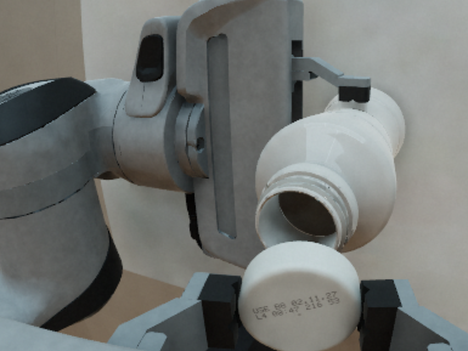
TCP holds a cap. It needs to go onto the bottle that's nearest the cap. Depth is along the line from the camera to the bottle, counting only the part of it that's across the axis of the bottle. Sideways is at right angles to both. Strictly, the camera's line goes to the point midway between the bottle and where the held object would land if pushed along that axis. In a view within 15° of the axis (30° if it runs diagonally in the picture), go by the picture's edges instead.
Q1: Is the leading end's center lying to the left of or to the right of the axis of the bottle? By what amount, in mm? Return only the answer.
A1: Right, 11.9 mm

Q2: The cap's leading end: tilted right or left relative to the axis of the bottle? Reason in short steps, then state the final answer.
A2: Leading end at x=300, y=289
10 mm back along its center line: x=299, y=309
If it were straight, that would be at x=291, y=308
The difference has a component of 8.0 px right
At about 3.22 px/mm, that's 8.0 / 3.22 = 2.5 mm
Its back end leans asin(2.5 / 10) = 14° that way, so its leading end points left
Answer: Left

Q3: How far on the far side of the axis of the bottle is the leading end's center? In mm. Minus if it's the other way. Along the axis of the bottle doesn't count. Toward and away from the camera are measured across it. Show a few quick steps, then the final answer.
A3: Leading end at x=300, y=289, bottle at x=296, y=230
Gap along the axis ≈ 19.7 mm
Pushed straight on, it lands at x=316, y=258
Its miss has a component of 14.5 px to the far side
Scale that way ≈ 2.23 px/mm
Offset = 14.5 / 2.23 = 6.5 mm
Answer: 6.5
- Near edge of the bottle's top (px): x=315, y=194
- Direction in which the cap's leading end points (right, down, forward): [0.06, -0.39, 0.92]
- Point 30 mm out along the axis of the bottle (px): x=264, y=275
